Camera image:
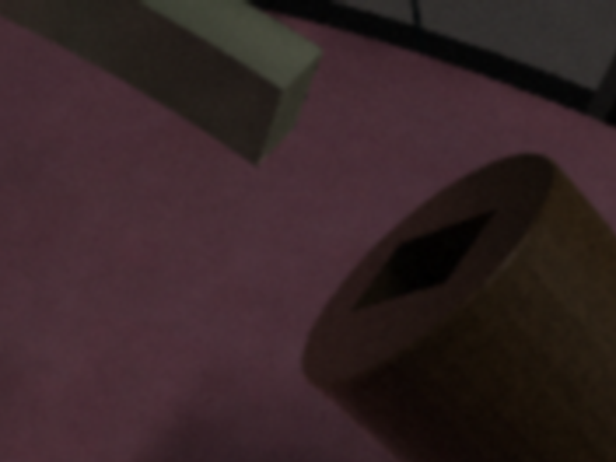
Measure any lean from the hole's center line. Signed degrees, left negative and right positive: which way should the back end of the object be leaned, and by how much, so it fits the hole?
+10°
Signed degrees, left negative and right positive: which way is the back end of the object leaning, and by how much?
-10°
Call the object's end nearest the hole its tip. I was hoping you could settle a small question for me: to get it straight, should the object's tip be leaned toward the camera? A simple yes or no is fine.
No
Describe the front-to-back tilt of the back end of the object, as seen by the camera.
Leaning away from the camera
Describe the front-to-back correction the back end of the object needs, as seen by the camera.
Leaning toward the camera
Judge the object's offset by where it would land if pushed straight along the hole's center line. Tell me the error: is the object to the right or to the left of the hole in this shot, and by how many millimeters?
To the right, 2.9 millimeters
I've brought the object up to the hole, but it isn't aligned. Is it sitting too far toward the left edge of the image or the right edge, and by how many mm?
The right edge, 2.9 mm
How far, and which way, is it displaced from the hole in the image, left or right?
2.9 mm right
